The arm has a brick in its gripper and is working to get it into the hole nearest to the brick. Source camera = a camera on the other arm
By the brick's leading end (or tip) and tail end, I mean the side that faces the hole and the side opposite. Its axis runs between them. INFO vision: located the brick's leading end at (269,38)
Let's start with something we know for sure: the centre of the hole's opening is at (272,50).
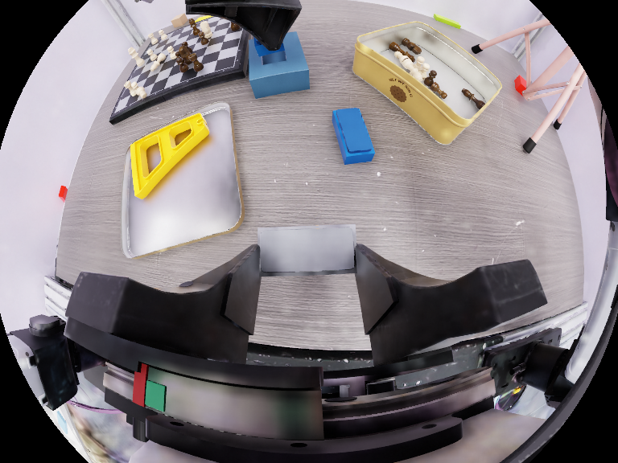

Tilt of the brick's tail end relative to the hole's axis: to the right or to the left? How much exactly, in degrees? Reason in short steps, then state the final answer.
Leading end at (269,38)
10 mm back along its center line: (267,33)
If it were straight, that would be at (268,32)
The difference has a component of 0.6 px to the left
At about 0.82 px/mm, that's 0.6 / 0.82 = 0.7 mm
Its tail end leans asin(0.7 / 10) = 4° that way, so its leading end points to the right
Answer: left, 4°
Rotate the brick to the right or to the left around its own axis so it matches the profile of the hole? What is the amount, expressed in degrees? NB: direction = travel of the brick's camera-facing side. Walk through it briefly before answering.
Across its leading end, its midline runs from (257,41) to (281,35)
Matched to the hole, that would run from (257,41) to (281,35)
So it's rolled about 0°
Answer: 0°
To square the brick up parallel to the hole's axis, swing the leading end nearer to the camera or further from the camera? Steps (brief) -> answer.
If it were straight, the brick would be seen about 61° from end-on
It's seen about 51° from end-on
Its tail end leans 61 - 51 = 10° nearer to the camera, so its leading end points further from the camera
Answer: nearer
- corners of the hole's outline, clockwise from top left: (260,42), (282,38), (287,60), (261,65)
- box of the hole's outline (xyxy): [260, 38, 287, 65]
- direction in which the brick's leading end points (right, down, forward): [0.07, -0.02, 1.00]
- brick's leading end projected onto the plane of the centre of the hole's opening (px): (272,55)
